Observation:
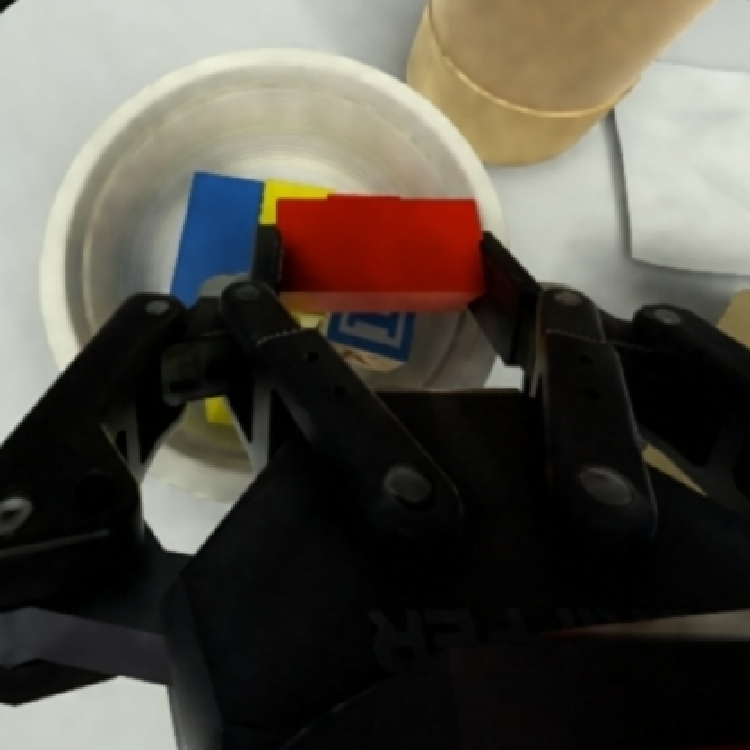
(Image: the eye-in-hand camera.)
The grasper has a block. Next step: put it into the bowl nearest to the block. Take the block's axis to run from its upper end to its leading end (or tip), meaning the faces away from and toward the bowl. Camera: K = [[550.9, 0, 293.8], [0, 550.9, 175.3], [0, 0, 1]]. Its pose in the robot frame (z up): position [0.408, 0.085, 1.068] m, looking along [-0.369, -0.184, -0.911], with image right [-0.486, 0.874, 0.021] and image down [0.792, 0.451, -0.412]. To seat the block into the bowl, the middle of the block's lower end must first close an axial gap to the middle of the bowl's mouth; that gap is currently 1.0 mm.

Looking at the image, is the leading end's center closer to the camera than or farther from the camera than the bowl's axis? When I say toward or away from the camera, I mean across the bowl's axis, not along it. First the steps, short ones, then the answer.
Leading end at (366, 270), bowl at (278, 237)
Gap along the axis ≈ 1.0 mm
Pushed straight in, it lands at (366, 270)
Its miss has a component of 11.9 px closer to the camera
Scale that way ≈ 2.93 px/mm
Offset = 11.9 / 2.93 = 4.1 mm
Answer: closer
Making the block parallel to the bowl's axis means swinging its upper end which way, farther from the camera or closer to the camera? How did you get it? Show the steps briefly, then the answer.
Leading end at (366, 270)
20 mm back along its center line: (377, 250)
If it were straight, that would be at (376, 252)
The difference has a component of 2.3 px farther from the camera
At about 3.28 px/mm, that's 2.3 / 3.28 = 0.7 mm
Its upper end leans asin(0.7 / 20) = 2° that way, so its leading end points closer to the camera
Answer: closer
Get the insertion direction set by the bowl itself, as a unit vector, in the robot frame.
[0.00, 0.00, -1.00]
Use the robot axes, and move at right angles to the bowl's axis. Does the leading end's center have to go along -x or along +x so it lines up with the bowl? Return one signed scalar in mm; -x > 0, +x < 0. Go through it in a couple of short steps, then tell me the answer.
Move right ≈ -30.5 mm, along [-0.26, 0.97, 0.00]
Move farther from the camera ≈ 4.1 mm, along [-0.97, -0.26, 0.00]
x: -30.5 × -0.26 + 4.1 × -0.97 = 4.0 mm
Answer: -4.0
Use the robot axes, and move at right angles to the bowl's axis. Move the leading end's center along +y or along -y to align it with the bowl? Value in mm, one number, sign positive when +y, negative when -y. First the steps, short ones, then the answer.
Move right ≈ -30.5 mm, along [-0.26, 0.97, 0.00]
Move farther from the camera ≈ 4.1 mm, along [-0.97, -0.26, 0.00]
y: -30.5 × 0.97 + 4.1 × -0.26 = -30.7 mm
Answer: -30.7
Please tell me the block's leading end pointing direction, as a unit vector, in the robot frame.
[0.04, 0.00, -1.00]
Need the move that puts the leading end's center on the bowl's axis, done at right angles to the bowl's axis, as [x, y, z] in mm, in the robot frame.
[4.1, -30.5, 0.0]
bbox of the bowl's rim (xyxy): [66, 64, 487, 473]
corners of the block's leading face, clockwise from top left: (275, 229), (450, 230), (462, 312), (275, 313)
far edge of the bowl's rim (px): (324, 68)
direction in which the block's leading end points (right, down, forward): [-0.04, 0.44, 0.90]
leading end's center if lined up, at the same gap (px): (278, 236)
